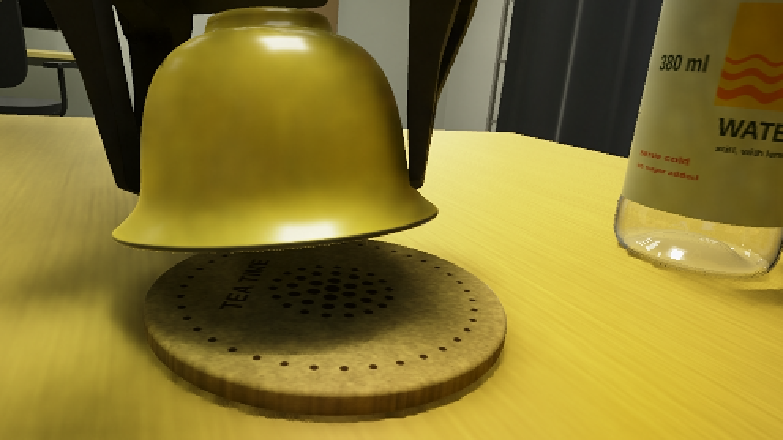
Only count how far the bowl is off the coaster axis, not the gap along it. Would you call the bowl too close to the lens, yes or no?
No
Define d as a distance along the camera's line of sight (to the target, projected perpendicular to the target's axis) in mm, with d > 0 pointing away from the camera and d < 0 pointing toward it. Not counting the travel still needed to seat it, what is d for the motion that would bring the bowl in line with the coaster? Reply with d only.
-17
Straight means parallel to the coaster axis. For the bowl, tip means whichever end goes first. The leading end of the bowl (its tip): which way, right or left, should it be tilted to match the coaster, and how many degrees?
Left, 6°
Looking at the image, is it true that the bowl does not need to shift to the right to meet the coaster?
No
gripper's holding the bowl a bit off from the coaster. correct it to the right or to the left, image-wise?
to the right
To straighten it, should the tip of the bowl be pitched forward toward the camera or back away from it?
The tip should be pitched back away from the camera.
